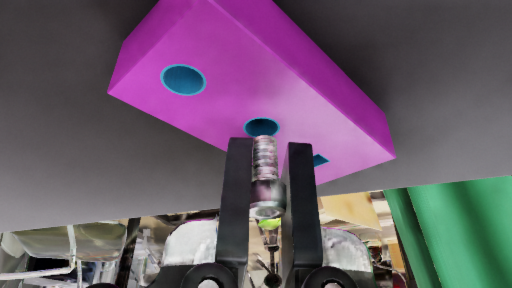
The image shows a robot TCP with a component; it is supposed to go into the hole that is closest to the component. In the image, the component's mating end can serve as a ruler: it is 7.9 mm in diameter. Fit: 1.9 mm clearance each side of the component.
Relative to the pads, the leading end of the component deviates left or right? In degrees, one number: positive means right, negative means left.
-2

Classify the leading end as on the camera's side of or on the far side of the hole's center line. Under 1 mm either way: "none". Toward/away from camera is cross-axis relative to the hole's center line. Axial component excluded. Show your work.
Leading end at (264, 142), hole at (261, 128)
Gap along the axis ≈ 10.7 mm
Pushed straight in, it lands at (264, 115)
Its miss has a component of 12.9 px towards the camera
Scale that way ≈ 1.69 px/mm
Offset = 12.9 / 1.69 = 7.6 mm
So: Camera's side
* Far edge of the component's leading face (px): (264, 148)
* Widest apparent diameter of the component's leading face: 25 px
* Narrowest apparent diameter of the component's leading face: 13 px
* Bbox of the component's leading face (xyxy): [252, 135, 276, 148]
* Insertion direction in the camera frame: [0.00, -0.85, 0.53]
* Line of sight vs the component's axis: 58°
